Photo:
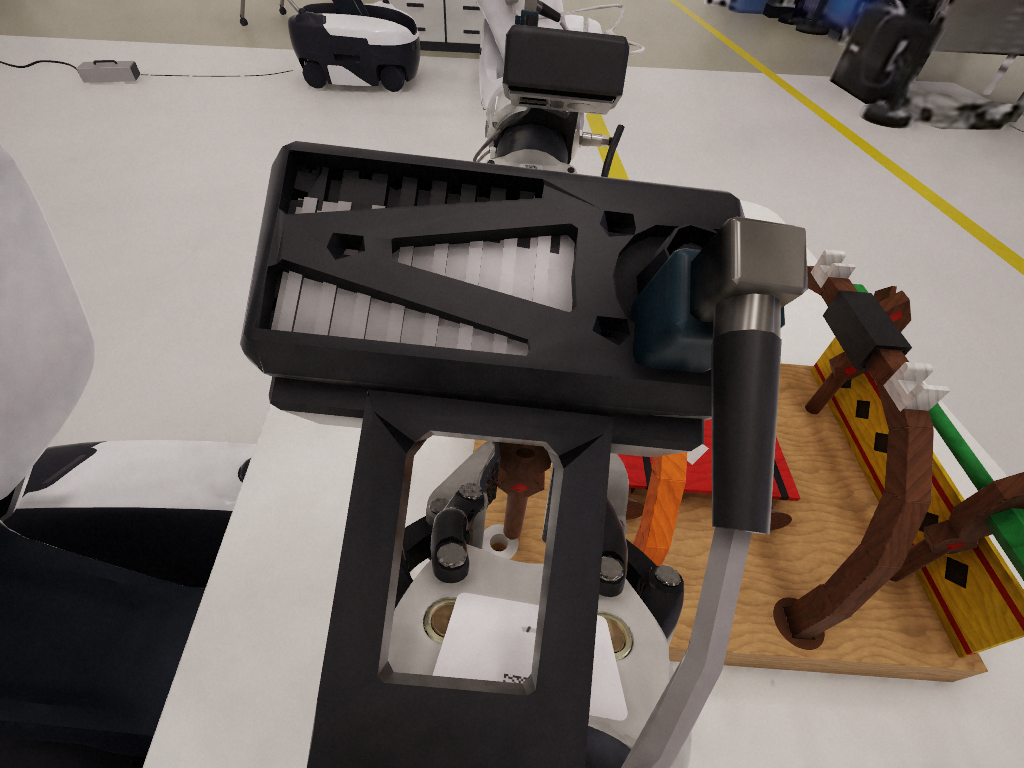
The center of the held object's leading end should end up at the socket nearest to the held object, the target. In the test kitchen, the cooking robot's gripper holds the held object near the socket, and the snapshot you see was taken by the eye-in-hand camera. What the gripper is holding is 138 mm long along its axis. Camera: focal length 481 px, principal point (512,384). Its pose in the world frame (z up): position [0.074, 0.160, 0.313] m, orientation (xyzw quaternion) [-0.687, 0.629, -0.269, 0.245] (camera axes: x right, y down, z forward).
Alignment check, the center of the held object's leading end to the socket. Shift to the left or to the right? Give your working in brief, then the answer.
Leading end at (511,532), socket at (499,542)
Gap along the axis ≈ 5.7 mm
Pushed straight in, it lands at (511,537)
Its miss has a component of 11.5 px to the right
Scale that way ≈ 1.62 px/mm
Offset = 11.5 / 1.62 = 7.1 mm
Answer: Left

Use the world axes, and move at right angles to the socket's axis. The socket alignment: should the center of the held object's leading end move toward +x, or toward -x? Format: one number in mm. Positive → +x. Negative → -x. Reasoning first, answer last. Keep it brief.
Move to the right ≈ -7.1 mm, along [-0.04, -1.00, 0.00]
Move away from the viewer ≈ -4.6 mm, along [1.00, -0.04, 0.00]
x: -7.1 × -0.04 + -4.6 × 1.0 = -4.3 mm
Answer: -4.3

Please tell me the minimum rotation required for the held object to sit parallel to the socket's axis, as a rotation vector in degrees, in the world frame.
[0, 5, 0]

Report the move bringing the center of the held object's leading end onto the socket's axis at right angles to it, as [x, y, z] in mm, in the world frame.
[-4.3, 7.3, 0.0]

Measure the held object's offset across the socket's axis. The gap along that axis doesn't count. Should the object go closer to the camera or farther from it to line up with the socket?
Closer

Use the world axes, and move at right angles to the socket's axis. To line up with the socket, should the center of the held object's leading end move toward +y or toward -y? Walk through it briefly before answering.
Move to the right ≈ -7.1 mm, along [-0.04, -1.00, 0.00]
Move away from the viewer ≈ -4.6 mm, along [1.00, -0.04, 0.00]
y: -7.1 × -1.0 + -4.6 × -0.04 = 7.3 mm
Answer: +y

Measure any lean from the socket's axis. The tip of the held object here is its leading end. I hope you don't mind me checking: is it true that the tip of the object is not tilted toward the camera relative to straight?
Yes

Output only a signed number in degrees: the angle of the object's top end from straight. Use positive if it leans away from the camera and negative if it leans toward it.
-5

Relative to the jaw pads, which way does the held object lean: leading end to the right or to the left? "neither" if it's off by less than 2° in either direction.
neither

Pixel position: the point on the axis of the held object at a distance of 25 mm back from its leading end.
(514,517)

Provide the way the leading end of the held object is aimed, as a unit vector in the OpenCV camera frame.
[-0.06, 0.61, 0.79]

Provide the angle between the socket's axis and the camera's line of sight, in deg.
24°

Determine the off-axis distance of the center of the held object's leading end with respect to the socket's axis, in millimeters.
8.5 mm
